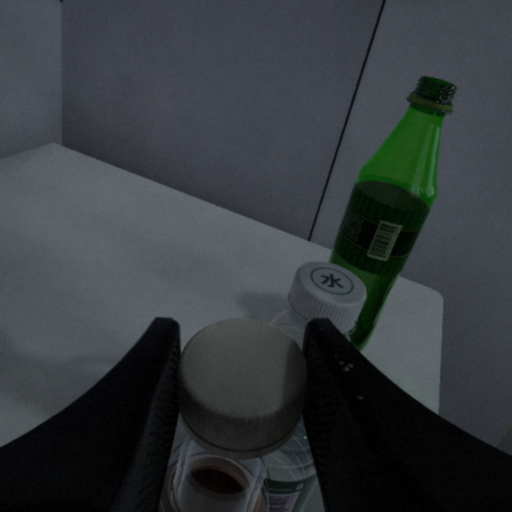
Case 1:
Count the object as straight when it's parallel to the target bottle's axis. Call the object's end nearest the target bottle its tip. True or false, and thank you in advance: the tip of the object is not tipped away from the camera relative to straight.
False
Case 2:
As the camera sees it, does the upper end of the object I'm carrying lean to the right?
No
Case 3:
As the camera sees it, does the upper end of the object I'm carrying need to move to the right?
Yes
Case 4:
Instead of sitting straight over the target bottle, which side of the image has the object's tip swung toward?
Right
